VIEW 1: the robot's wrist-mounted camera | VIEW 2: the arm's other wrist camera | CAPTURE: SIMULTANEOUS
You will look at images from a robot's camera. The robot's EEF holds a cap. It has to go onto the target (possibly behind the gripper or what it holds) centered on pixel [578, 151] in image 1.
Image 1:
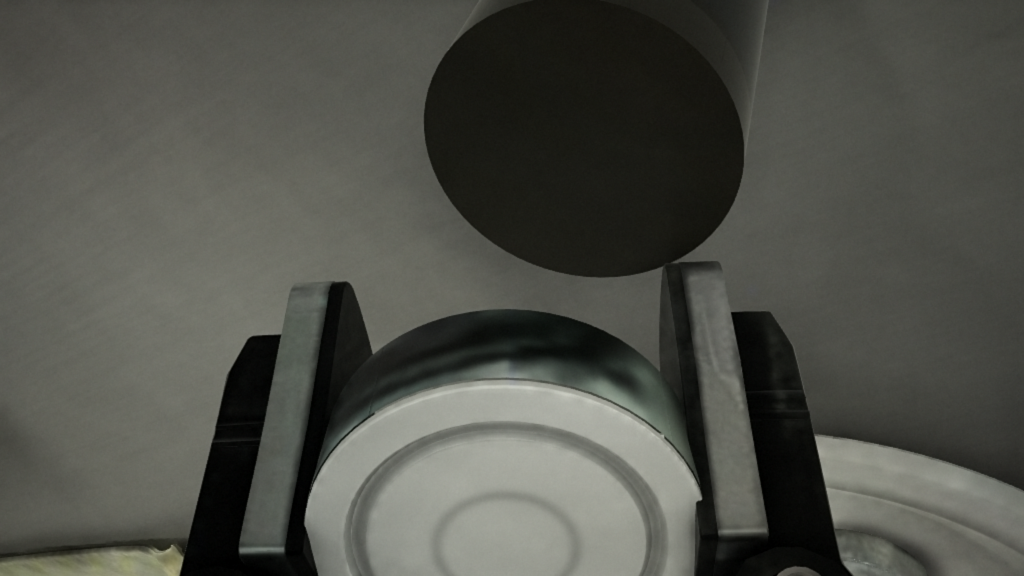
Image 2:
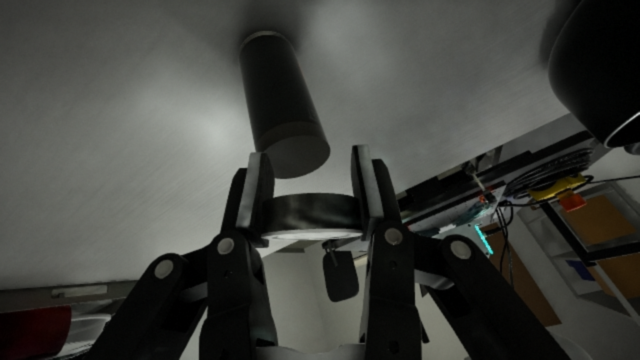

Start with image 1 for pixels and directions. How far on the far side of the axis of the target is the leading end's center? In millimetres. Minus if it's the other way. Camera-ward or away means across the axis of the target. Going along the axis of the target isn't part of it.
18.0

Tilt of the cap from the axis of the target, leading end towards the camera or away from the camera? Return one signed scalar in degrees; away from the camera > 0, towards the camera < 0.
14

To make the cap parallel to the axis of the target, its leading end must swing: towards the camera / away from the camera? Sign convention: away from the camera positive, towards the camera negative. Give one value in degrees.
-14

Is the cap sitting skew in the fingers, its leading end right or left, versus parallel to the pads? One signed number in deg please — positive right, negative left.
-1

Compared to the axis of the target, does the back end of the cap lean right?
Yes

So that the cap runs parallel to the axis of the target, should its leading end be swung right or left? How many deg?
10 degrees right
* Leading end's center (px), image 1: (508, 465)
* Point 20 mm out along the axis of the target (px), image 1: (541, 249)
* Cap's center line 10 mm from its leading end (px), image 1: (506, 529)
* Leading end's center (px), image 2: (311, 204)
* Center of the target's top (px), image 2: (295, 159)
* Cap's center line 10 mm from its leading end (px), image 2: (312, 229)
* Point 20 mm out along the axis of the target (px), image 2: (304, 191)
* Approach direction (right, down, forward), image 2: [-0.27, -0.85, 0.44]
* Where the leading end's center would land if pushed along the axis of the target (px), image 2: (292, 139)
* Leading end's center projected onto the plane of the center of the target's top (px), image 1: (574, 266)
